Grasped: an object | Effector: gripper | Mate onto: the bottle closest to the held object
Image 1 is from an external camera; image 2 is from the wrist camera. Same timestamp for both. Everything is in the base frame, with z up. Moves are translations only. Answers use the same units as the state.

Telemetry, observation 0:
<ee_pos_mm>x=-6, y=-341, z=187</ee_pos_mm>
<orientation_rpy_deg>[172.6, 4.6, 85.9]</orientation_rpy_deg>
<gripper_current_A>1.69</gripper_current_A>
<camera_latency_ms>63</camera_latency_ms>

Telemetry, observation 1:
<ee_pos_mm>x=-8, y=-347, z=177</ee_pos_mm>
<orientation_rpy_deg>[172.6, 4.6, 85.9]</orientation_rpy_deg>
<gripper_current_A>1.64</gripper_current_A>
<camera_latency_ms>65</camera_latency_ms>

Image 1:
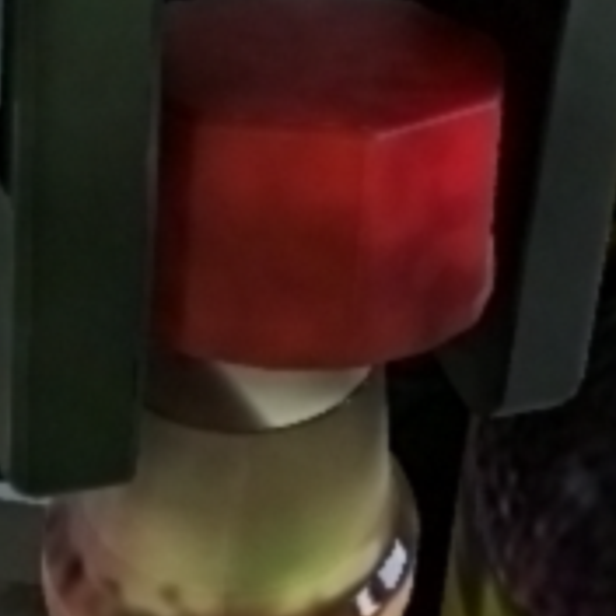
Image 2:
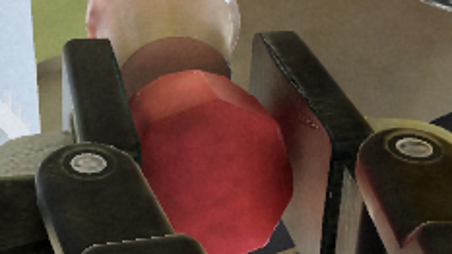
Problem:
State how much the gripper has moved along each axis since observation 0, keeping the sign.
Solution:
x=-2, y=-6, z=-10
